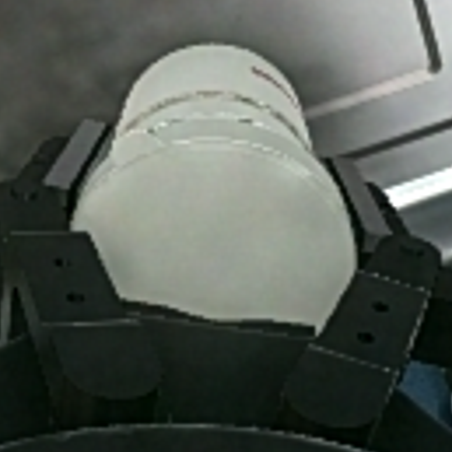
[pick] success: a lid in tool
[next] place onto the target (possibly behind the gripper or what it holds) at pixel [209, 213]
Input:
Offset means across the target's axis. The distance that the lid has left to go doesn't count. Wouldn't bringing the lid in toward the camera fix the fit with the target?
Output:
No
